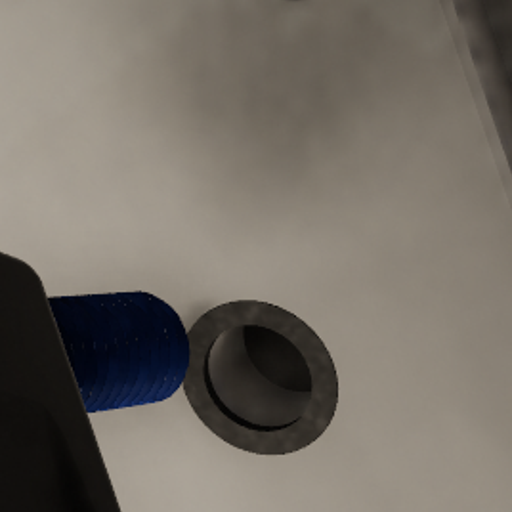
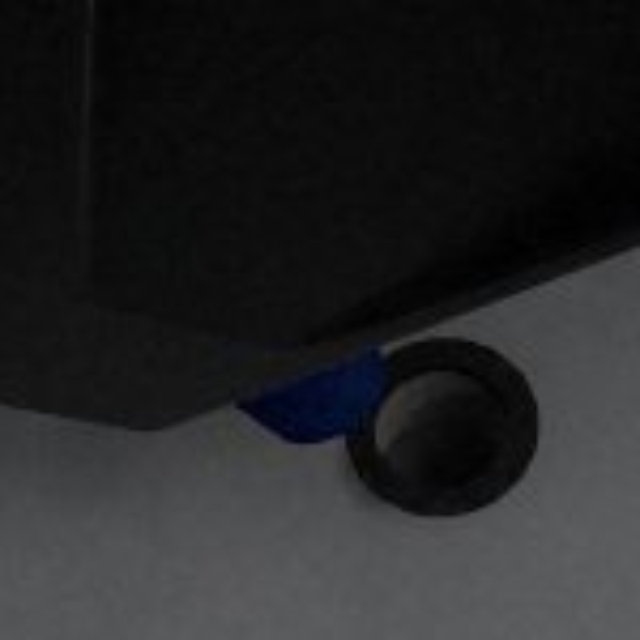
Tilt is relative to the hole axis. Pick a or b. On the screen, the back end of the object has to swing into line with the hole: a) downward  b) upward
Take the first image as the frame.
a
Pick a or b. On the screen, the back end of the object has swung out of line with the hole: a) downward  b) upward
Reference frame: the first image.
b
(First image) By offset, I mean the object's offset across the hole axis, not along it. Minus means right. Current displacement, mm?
4 mm
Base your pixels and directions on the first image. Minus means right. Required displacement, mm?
-4 mm
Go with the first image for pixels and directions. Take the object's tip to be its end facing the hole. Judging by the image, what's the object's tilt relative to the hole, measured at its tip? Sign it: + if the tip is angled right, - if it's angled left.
11°
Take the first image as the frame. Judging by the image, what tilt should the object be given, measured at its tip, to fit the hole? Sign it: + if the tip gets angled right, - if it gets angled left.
-11°
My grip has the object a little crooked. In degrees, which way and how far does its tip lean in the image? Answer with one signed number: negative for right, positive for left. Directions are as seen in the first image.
-11°
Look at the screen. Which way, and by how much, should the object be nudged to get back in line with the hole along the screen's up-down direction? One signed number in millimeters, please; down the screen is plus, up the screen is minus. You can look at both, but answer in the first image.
+6 mm
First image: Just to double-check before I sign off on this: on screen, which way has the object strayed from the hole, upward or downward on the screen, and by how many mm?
Upward, 6 mm
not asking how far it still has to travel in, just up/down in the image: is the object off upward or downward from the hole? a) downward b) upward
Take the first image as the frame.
b
